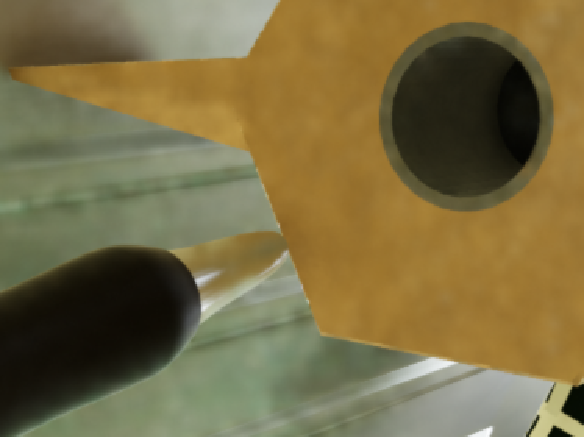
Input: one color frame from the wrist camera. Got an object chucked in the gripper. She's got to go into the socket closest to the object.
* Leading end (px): (276, 246)
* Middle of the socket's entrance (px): (463, 117)
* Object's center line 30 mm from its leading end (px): (40, 349)
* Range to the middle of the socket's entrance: 15.9 cm
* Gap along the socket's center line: 16.8 mm
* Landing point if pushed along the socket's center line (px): (372, 229)

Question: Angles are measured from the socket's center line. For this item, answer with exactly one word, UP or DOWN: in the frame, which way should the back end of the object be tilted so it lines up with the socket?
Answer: UP

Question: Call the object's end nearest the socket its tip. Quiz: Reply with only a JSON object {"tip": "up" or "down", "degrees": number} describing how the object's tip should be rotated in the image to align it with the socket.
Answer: {"tip": "down", "degrees": 9}

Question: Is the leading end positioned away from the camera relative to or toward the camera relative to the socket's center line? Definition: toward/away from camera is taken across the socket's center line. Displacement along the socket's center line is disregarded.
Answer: Away

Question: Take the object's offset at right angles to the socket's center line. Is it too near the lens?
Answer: No

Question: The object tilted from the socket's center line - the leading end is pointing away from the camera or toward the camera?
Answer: Toward

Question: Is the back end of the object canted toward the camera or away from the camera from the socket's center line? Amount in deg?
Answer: Away, 5°
